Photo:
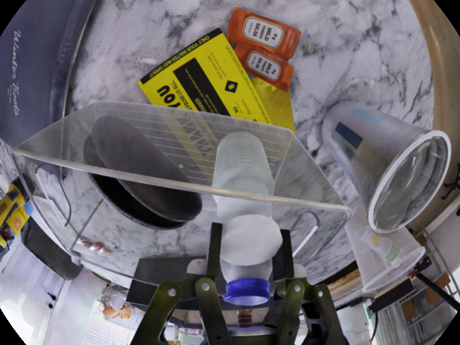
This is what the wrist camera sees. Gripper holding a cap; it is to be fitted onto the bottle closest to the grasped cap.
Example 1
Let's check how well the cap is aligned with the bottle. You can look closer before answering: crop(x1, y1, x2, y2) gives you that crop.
crop(180, 170, 280, 270)
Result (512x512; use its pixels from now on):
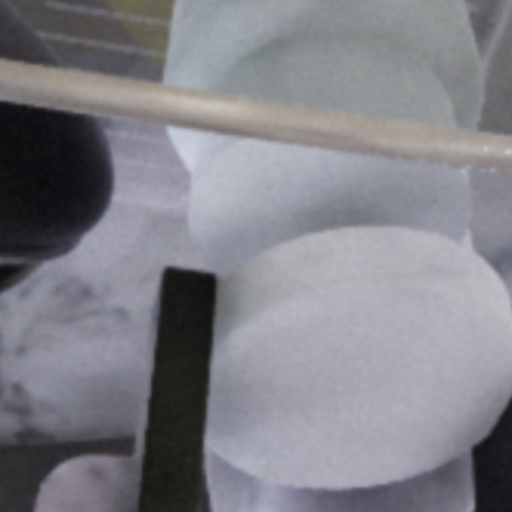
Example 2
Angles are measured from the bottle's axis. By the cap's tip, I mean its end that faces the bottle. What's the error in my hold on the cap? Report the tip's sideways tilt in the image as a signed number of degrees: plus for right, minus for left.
-3°
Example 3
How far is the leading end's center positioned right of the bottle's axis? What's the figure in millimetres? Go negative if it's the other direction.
1.8
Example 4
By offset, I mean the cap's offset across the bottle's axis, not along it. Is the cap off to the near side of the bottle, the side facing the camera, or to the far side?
far
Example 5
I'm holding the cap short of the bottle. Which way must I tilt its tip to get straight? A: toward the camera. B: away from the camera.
A
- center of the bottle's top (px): (330,223)
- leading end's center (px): (352,343)
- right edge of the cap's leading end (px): (510,320)
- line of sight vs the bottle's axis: 47 degrees
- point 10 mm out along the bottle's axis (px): (334,276)
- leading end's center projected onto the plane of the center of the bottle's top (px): (347,282)
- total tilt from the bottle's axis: 6 degrees
